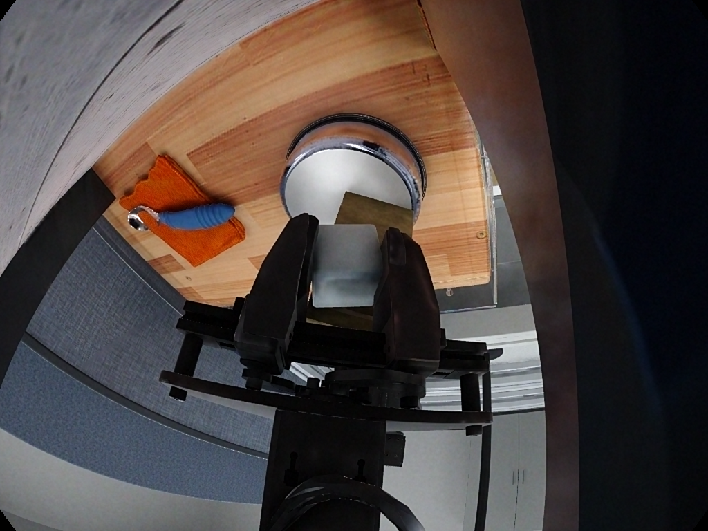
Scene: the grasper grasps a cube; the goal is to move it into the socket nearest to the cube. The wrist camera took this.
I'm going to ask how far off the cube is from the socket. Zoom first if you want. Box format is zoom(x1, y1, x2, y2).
zoom(250, 190, 440, 380)
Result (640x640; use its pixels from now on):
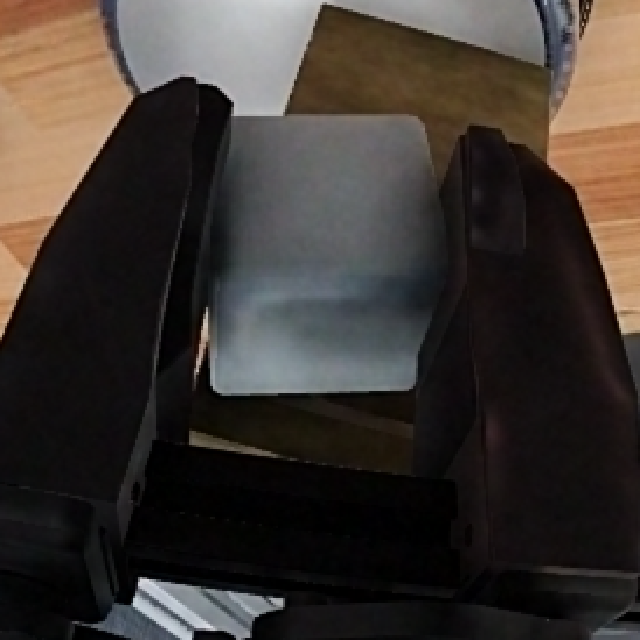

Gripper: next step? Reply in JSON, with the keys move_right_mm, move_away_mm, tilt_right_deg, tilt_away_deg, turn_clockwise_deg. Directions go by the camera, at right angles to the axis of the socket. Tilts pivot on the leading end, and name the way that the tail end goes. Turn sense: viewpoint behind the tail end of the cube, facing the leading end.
{"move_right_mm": 9.3, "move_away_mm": 4.6, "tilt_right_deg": 5, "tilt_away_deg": 2, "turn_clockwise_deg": 17}

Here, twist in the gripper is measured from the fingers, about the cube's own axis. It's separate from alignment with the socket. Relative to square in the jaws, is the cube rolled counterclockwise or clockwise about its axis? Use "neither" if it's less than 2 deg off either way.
Counterclockwise
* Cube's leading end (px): (305, 315)
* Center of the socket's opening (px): (379, 324)
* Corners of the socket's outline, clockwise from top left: (297, 219), (491, 275), (470, 440), (251, 380)
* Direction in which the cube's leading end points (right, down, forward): [-0.13, 0.60, 0.79]
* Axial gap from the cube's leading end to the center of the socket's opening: 2 mm
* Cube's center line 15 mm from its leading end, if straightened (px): (329, 243)
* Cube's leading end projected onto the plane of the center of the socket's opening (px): (302, 325)
